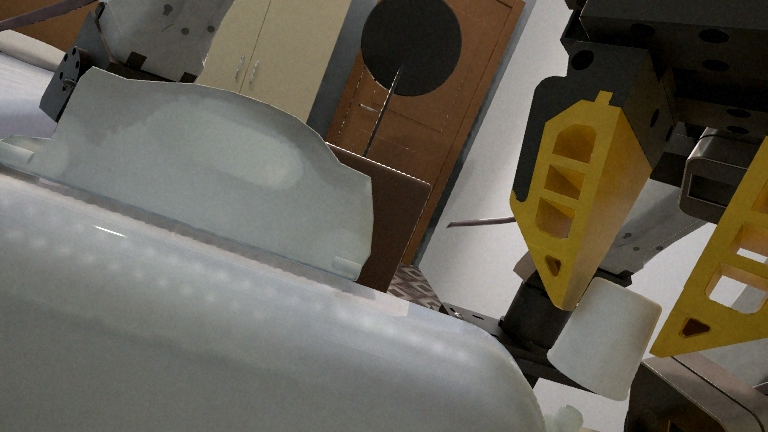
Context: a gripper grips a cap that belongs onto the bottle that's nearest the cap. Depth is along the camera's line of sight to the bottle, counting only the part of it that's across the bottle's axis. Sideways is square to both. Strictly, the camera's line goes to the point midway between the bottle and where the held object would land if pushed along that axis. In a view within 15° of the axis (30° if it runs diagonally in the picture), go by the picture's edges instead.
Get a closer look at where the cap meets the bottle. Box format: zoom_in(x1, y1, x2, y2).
zoom_in(510, 270, 670, 430)
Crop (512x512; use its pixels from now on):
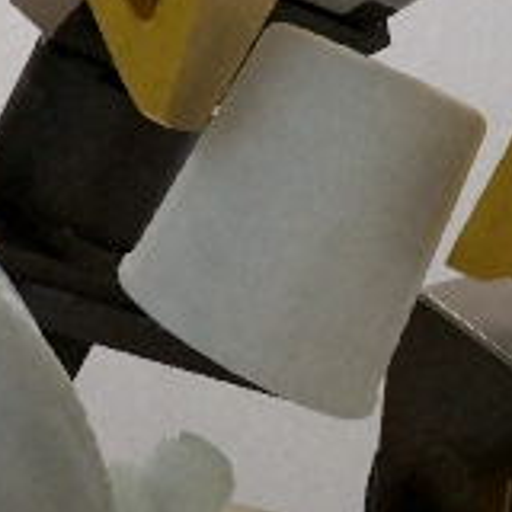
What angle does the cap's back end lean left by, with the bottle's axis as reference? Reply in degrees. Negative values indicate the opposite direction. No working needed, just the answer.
1
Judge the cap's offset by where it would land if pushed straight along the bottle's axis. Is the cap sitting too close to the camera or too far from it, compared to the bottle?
Too far
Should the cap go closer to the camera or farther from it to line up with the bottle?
Closer
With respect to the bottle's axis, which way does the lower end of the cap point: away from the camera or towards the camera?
towards
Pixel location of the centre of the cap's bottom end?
(238, 340)
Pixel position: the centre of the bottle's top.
(205, 450)
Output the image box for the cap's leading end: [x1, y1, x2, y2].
[115, 268, 370, 423]
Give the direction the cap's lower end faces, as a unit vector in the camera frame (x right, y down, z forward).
[-0.39, 0.91, 0.11]
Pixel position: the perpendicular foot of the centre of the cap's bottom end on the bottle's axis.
(245, 376)
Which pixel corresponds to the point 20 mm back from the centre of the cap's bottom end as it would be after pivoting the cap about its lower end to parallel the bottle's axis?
(334, 163)
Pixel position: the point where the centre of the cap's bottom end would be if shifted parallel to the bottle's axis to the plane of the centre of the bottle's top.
(200, 410)
